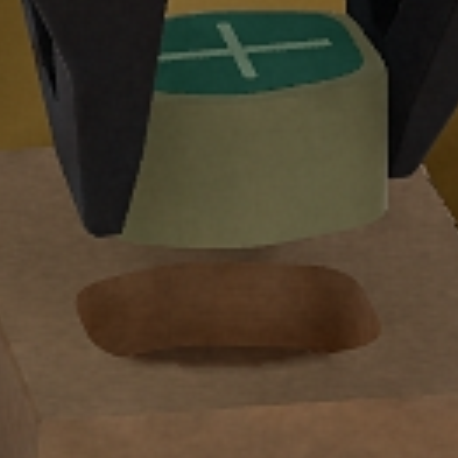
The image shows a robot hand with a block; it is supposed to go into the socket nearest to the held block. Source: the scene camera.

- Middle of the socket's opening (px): (226, 313)
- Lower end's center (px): (233, 196)
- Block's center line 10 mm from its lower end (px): (233, 107)
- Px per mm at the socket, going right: 9.6
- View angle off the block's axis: 65°
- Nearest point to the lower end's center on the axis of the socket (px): (231, 181)
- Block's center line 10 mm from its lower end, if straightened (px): (237, 107)
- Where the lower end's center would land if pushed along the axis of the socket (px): (229, 329)
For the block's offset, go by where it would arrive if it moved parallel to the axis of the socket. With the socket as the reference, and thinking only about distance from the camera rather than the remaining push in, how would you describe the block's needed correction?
Further from the camera
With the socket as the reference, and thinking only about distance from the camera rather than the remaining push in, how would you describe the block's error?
Closer to the camera than the target
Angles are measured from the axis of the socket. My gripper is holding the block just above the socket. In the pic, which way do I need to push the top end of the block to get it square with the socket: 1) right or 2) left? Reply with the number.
1
